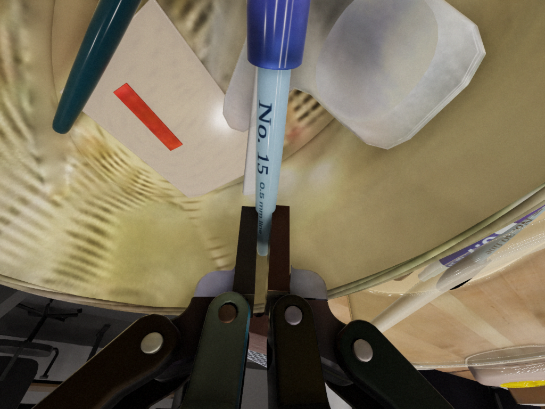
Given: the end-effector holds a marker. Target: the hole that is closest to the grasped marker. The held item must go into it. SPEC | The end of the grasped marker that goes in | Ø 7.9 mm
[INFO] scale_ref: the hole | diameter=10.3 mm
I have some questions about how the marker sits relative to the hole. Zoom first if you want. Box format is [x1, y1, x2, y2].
[180, 200, 340, 360]
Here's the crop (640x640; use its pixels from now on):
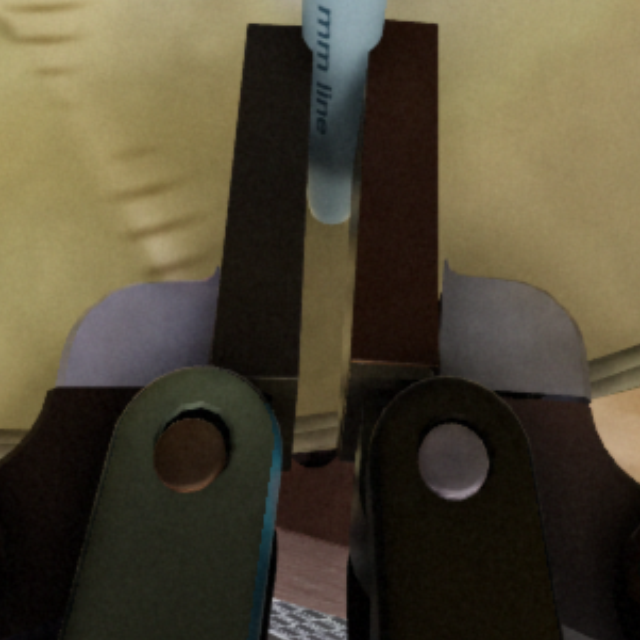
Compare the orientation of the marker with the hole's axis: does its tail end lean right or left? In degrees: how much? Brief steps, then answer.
Leading end at (331, 208)
30 mm back along its center line: (342, 44)
If it were straight, that would be at (345, 52)
The difference has a component of 3.6 px left
At about 9.75 px/mm, that's 3.6 / 9.75 = 0.4 mm
Its tail end leans asin(0.4 / 30) = 1° that way, so its leading end points right
Final answer: 1° left
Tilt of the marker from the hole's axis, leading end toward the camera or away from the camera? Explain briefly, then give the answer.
If it were straight, the marker would be seen about 32° from end-on
It's seen about 34° from end-on
Its tail end leans 34 - 32 = 2° away from the camera, so its leading end points toward the camera
Final answer: toward
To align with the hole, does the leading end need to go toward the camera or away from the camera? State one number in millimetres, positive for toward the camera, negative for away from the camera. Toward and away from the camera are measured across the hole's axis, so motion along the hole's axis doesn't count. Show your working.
Leading end at (331, 208), hole at (314, 437)
Gap along the axis ≈ 73.5 mm
Pushed straight in, it lands at (312, 424)
Its miss has a component of 13.3 px away from the camera
Scale that way ≈ 5.7 px/mm
Offset = 13.3 / 5.7 = 2.3 mm
Final answer: 2.3
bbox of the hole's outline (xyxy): [285, 408, 342, 467]
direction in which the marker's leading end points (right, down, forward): [-0.07, 0.70, 0.71]
